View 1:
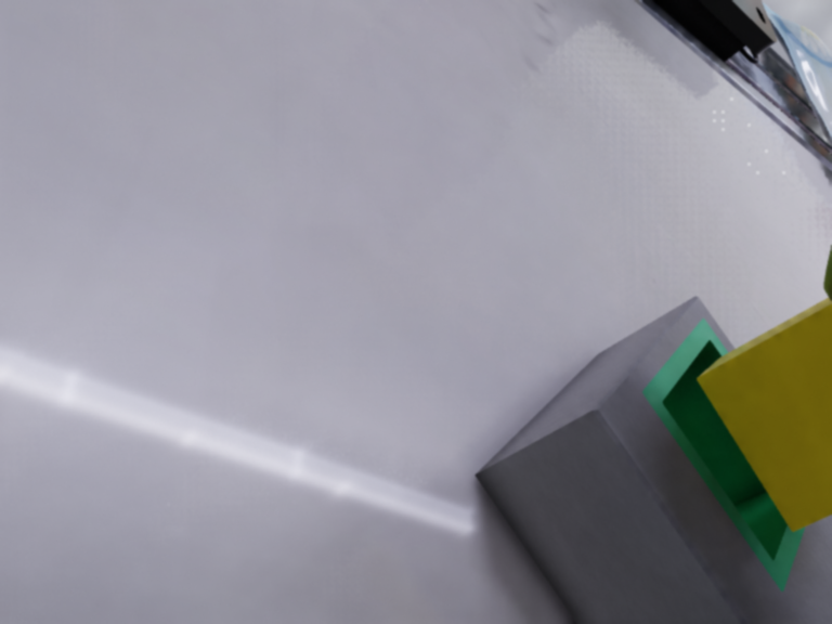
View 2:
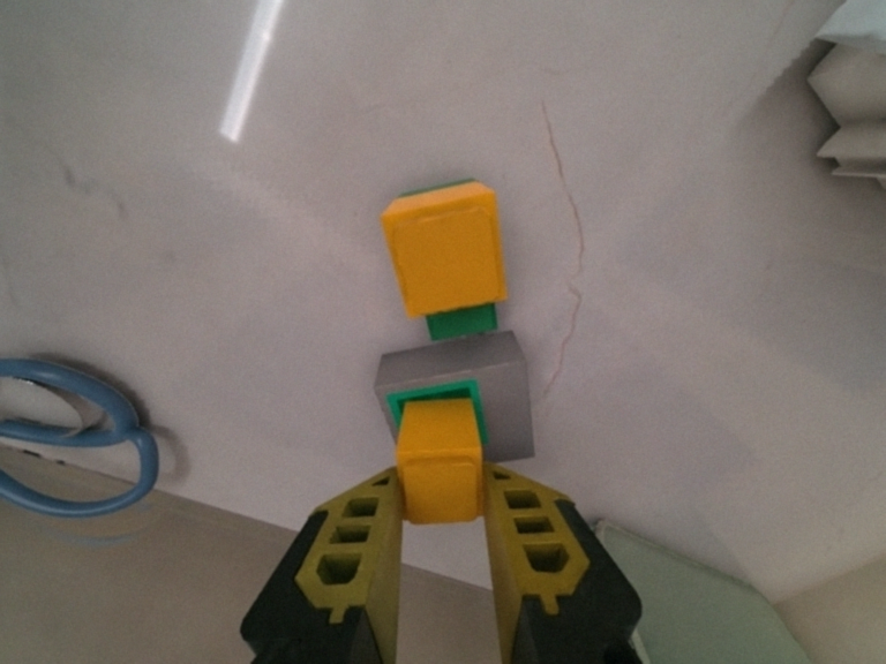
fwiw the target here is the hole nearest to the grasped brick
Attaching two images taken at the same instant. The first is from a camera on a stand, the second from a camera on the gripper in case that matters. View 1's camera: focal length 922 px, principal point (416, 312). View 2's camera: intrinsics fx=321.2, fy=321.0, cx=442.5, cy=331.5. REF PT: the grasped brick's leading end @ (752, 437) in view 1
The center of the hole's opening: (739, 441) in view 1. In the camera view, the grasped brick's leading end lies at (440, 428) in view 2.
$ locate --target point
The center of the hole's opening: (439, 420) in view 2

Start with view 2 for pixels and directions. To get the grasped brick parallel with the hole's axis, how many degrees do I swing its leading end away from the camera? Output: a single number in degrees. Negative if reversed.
-12

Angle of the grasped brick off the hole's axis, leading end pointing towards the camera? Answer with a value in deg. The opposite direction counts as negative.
-12

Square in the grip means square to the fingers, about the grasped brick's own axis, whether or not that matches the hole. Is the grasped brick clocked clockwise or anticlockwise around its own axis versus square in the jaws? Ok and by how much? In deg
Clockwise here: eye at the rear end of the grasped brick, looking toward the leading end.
Anticlockwise, 1°

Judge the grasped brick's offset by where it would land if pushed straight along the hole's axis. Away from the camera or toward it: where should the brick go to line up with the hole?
Toward it

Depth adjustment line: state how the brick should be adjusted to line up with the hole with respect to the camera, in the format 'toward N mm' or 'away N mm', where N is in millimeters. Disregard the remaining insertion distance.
toward 1.9 mm

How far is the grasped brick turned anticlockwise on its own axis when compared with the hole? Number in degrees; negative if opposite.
-8

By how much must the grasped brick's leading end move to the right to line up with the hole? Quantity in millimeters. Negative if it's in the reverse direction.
-0.2

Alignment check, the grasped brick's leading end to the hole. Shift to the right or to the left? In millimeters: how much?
Left, 0.2 mm

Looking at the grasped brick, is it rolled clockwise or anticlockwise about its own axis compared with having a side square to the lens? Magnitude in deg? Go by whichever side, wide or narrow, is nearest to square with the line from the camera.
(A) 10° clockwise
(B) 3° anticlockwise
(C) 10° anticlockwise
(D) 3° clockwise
B
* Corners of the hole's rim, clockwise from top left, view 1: (709, 339), (806, 475), (773, 561), (661, 402)
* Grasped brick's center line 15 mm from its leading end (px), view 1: (823, 401)
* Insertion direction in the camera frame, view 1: [-0.65, 0.48, 0.59]
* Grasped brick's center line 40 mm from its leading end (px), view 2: (441, 489)
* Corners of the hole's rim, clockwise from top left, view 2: (396, 399), (469, 386), (479, 439), (413, 450)
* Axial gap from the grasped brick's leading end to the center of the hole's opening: 3.7 mm
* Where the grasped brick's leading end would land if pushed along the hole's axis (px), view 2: (440, 423)
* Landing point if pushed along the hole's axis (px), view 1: (736, 444)
